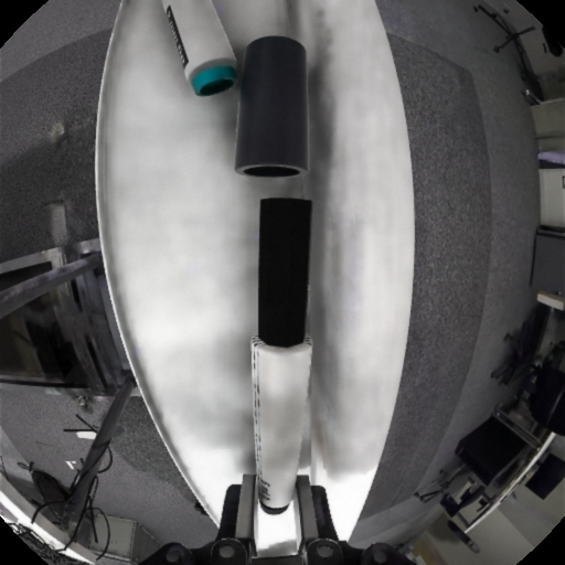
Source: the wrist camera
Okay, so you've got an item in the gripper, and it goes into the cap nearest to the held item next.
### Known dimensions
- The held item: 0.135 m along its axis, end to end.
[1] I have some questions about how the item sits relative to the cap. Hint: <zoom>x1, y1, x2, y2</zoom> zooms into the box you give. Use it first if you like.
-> <zoom>110, 120, 380, 390</zoom>
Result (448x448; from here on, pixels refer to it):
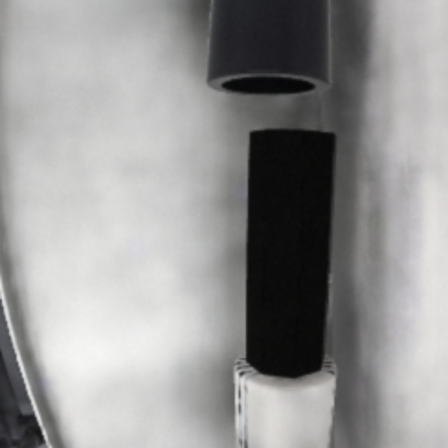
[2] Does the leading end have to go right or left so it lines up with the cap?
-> Left
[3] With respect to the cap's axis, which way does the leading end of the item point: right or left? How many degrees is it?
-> 1 degree right
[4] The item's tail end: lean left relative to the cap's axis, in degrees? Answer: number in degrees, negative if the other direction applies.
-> +1
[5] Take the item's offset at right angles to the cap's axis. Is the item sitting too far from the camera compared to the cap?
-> No
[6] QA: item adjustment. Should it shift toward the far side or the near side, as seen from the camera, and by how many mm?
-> Far side, 2.6 mm
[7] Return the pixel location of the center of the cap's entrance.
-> (268, 84)
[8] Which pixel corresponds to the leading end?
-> (294, 133)
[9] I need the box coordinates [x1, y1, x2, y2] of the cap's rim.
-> [220, 74, 315, 92]
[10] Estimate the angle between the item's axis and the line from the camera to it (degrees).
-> 85
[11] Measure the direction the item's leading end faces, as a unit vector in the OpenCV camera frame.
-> [0.03, -0.97, -0.23]
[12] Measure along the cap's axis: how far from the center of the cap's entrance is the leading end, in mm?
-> 8.4 mm
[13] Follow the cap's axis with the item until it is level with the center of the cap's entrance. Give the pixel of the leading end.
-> (295, 81)
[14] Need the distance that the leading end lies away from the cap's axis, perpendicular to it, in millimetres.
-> 4.9
